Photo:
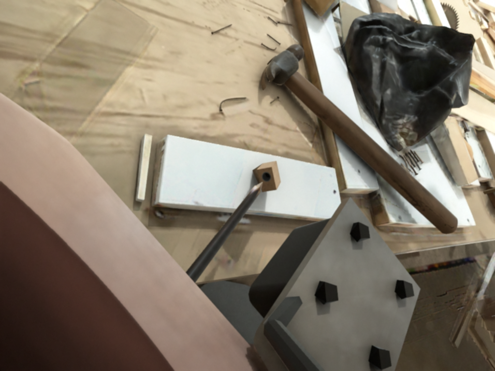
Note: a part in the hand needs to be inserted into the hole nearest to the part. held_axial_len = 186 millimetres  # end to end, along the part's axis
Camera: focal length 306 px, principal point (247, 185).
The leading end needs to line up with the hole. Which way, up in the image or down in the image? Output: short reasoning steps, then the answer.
Leading end at (262, 182), hole at (266, 176)
Gap along the axis ≈ 8.9 mm
Pushed straight in, it lands at (264, 179)
Its miss has a component of 3.0 px down in the image
Scale that way ≈ 1.13 px/mm
Offset = 3.0 / 1.13 = 2.7 mm
So: up
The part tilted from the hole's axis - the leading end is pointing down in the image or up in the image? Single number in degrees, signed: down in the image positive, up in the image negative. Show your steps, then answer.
Leading end at (262, 182)
50 mm back along its center line: (239, 211)
If it were straight, that would be at (248, 200)
The difference has a component of 12.4 px down in the image
At about 1.37 px/mm, that's 12.4 / 1.37 = 9.1 mm
Its tail end leans asin(9.1 / 50) = 10° that way, so its leading end points up in the image
So: -10
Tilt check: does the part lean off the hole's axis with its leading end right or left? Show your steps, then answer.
Leading end at (262, 182)
50 mm back along its center line: (239, 211)
If it were straight, that would be at (248, 200)
The difference has a component of 9.5 px left
At about 1.41 px/mm, that's 9.5 / 1.41 = 6.7 mm
Its tail end leans asin(6.7 / 50) = 8° that way, so its leading end points right
So: right
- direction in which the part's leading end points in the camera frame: [0.36, -0.42, 0.83]
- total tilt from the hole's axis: 13°
